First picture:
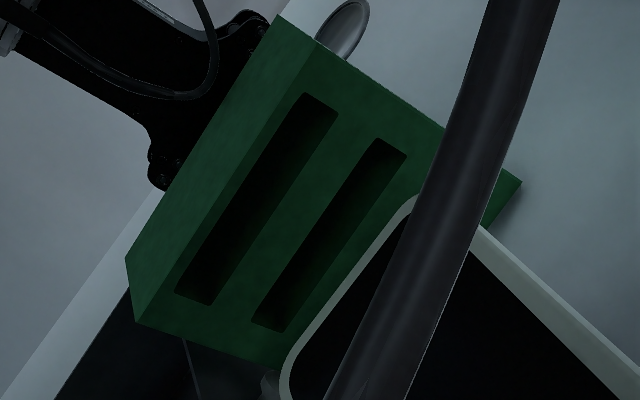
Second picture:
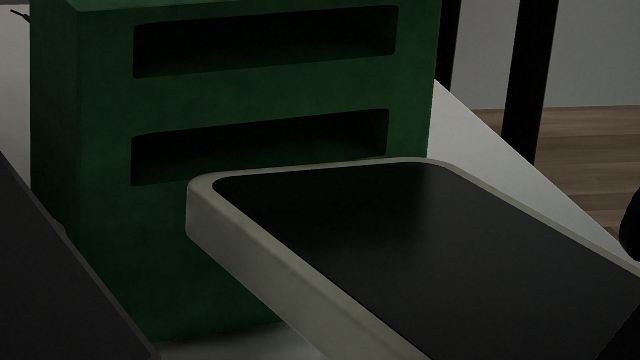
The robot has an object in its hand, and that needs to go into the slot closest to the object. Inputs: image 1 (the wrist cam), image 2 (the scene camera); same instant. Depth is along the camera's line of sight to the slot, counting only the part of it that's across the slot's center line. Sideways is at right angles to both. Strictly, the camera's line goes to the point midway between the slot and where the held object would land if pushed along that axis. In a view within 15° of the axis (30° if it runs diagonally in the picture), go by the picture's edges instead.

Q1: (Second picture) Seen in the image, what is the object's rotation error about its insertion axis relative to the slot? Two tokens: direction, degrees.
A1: clockwise 2
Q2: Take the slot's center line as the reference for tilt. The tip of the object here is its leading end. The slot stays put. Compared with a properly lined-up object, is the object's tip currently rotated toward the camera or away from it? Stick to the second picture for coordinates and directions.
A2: The tip is rotated 3° away from the camera.
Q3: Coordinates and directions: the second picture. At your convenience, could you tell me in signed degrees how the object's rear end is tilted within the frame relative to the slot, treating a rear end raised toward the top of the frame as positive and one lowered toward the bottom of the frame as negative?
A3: +4°
